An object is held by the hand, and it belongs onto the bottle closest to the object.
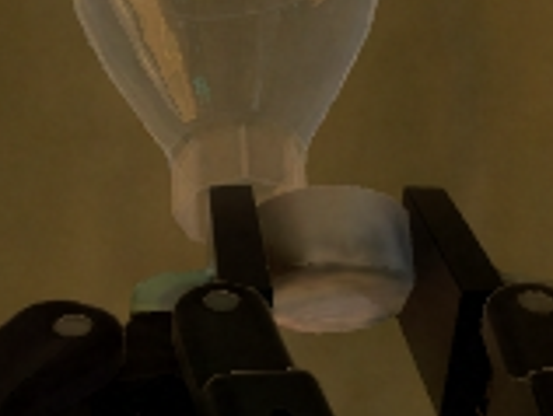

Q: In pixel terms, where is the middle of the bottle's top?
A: (240, 214)
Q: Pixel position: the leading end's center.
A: (324, 225)
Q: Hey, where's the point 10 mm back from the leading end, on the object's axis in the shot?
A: (327, 279)
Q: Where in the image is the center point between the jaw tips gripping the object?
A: (321, 238)
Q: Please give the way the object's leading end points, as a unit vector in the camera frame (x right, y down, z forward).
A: [0.00, -0.91, 0.42]
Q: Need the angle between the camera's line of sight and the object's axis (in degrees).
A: 61.6°
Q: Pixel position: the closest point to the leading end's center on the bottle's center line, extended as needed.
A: (241, 232)
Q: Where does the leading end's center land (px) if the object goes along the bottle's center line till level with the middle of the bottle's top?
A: (322, 206)
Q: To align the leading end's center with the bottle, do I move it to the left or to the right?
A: left
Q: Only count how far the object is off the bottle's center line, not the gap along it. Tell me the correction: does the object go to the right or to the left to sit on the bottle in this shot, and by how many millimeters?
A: To the left, 14 millimeters
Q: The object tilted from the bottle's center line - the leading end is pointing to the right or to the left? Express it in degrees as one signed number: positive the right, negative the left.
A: 1.4
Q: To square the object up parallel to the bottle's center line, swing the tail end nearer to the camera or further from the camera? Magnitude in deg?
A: nearer, 4.0°
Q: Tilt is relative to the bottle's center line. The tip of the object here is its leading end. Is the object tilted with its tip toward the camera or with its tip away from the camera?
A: It's tilted 4.0° with its tip toward the camera.
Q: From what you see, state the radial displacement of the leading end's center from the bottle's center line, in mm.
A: 14 mm
